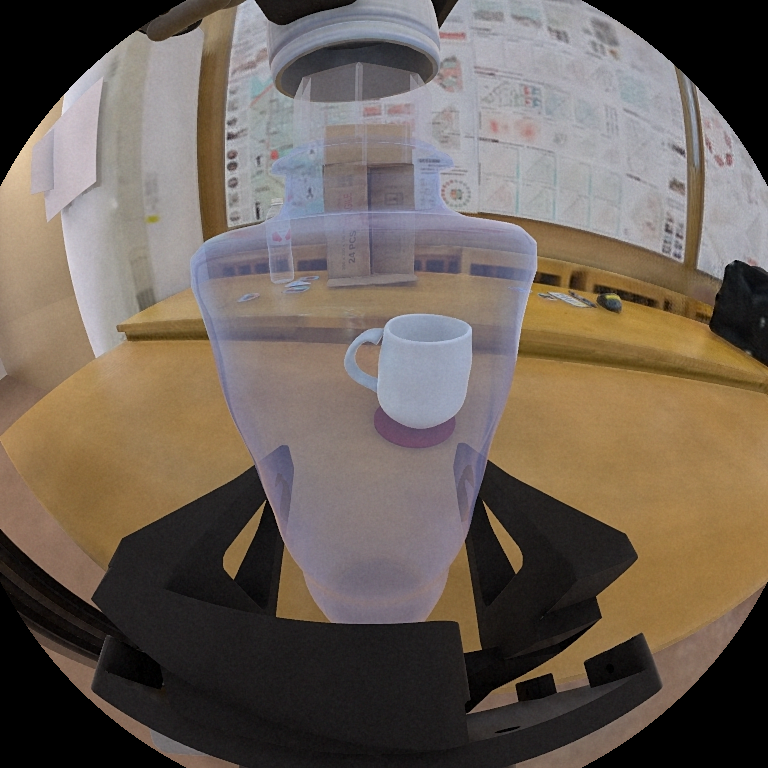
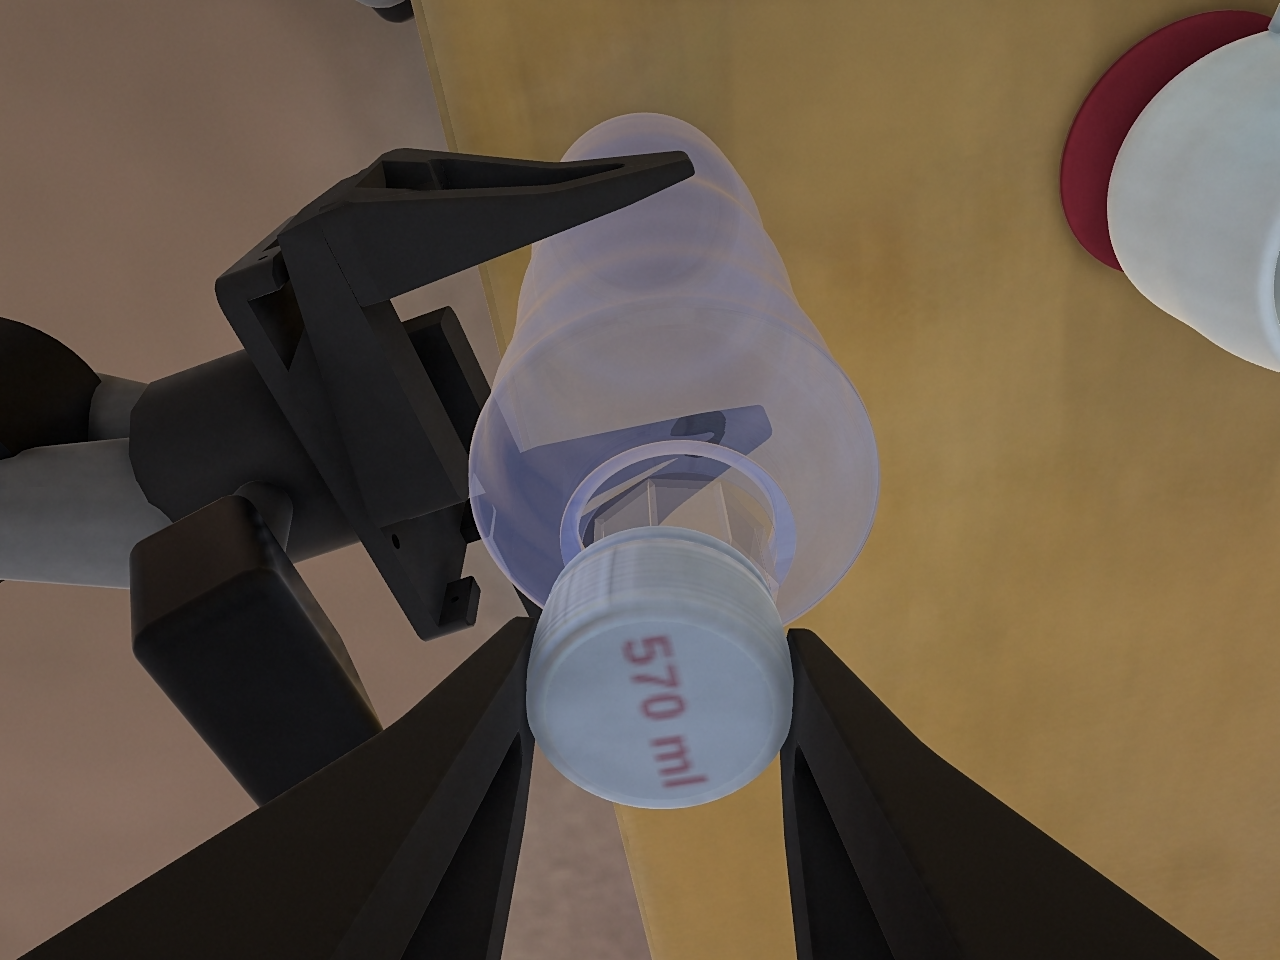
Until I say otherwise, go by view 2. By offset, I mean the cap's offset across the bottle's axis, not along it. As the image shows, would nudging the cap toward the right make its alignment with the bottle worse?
No
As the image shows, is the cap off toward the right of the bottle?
No
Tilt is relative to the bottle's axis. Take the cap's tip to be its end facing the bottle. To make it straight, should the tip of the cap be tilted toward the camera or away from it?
The tip should be tilted 4° toward the camera.
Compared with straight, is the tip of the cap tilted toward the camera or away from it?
The tip is tilted 4° away from the camera.
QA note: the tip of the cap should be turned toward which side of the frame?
Left
